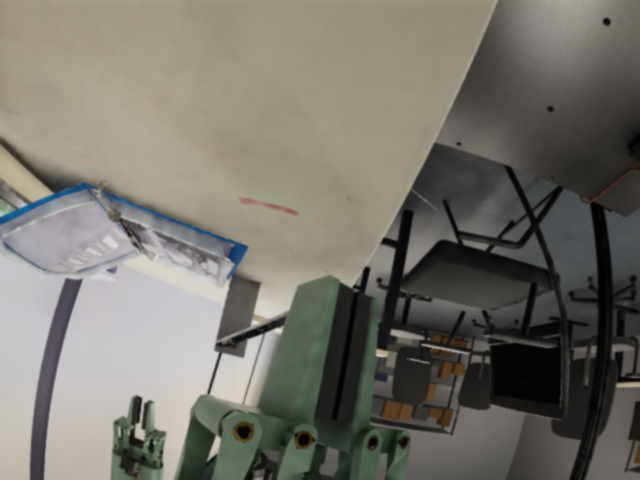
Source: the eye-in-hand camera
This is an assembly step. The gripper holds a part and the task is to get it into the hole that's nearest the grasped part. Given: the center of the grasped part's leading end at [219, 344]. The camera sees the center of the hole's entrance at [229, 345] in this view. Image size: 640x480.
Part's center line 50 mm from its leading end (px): [251, 332]
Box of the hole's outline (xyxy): [221, 340, 237, 349]
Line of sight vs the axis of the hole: 6 deg
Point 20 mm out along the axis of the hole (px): [230, 347]
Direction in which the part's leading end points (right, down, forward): [-0.65, 0.43, 0.63]
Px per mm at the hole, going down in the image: 1.2
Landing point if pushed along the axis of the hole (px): [219, 342]
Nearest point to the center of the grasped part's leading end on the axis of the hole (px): [230, 347]
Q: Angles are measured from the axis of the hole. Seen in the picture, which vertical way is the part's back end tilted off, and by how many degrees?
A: Up, 14°
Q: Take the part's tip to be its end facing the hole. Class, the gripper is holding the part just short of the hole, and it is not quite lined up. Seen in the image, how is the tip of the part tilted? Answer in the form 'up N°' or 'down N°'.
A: down 14°
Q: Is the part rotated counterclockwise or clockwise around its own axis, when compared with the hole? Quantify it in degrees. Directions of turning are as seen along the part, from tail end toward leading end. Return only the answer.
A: Counterclockwise, 1 deg
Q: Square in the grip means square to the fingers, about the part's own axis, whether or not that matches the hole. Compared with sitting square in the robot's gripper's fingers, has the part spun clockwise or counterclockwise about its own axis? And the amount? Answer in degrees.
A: Counterclockwise, 6 deg
